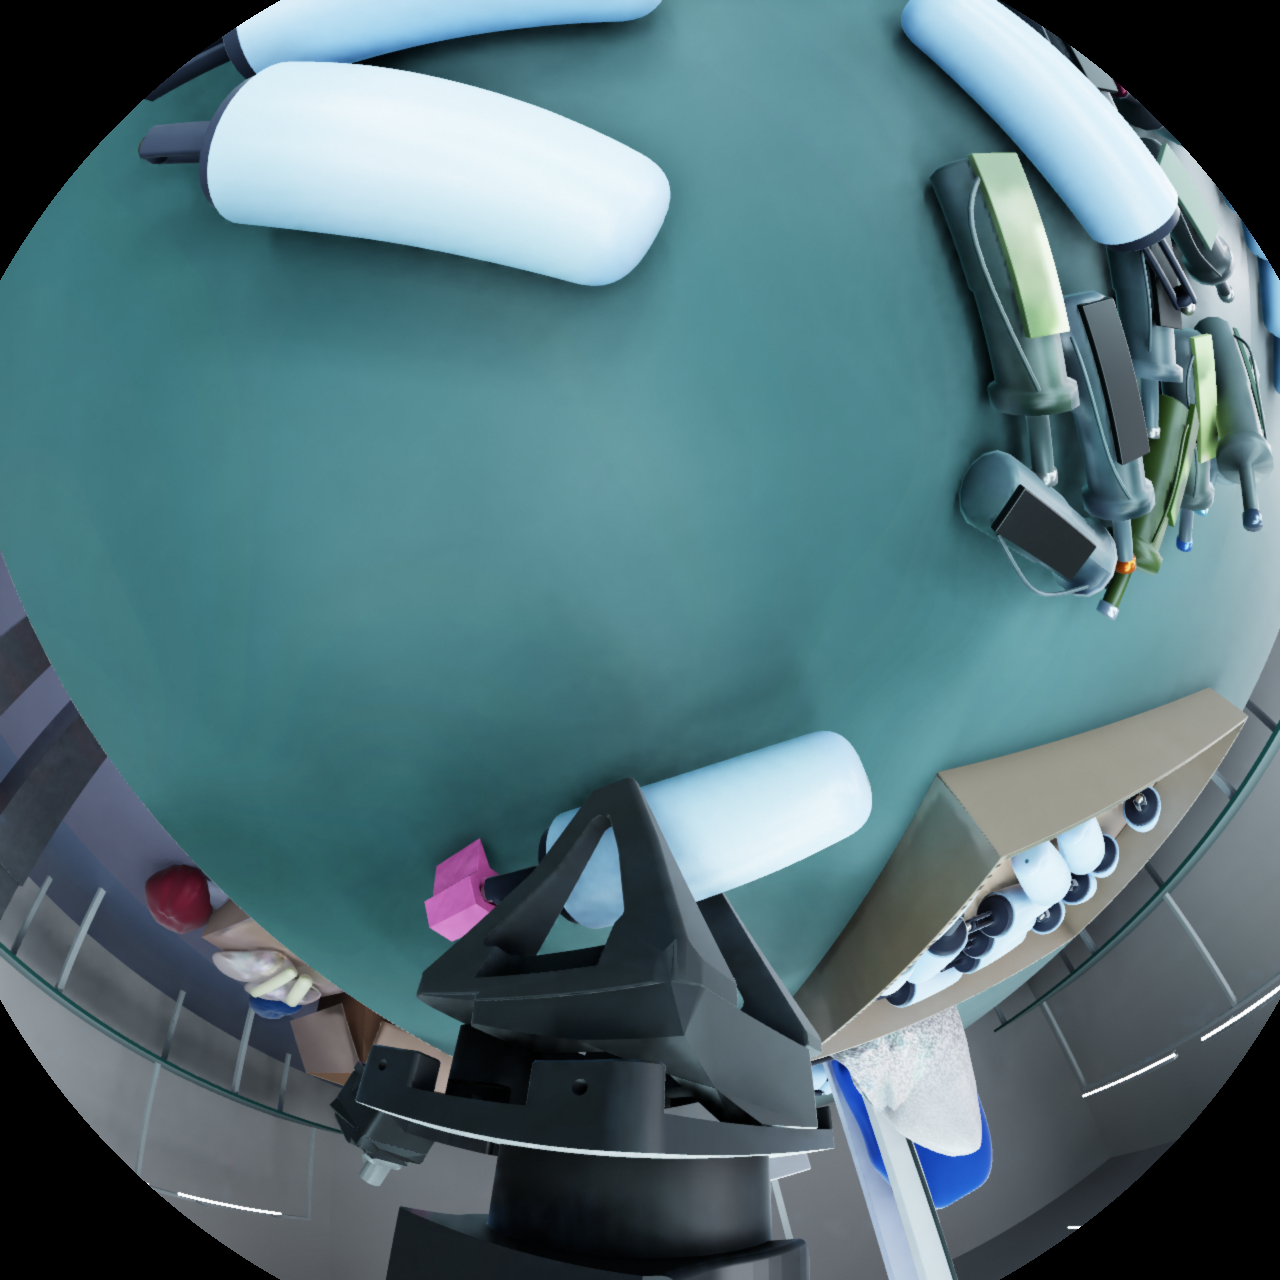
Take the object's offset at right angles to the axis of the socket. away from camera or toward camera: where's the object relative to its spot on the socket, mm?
toward camera, 5.4 mm
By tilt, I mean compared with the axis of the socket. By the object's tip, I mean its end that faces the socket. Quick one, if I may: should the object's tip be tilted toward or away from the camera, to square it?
Away
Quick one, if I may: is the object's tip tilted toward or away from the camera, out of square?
Toward
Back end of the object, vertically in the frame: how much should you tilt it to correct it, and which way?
12°, up
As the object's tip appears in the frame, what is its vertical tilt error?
Tip tilted up
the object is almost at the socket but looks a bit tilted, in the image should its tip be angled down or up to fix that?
its tip should be angled down.
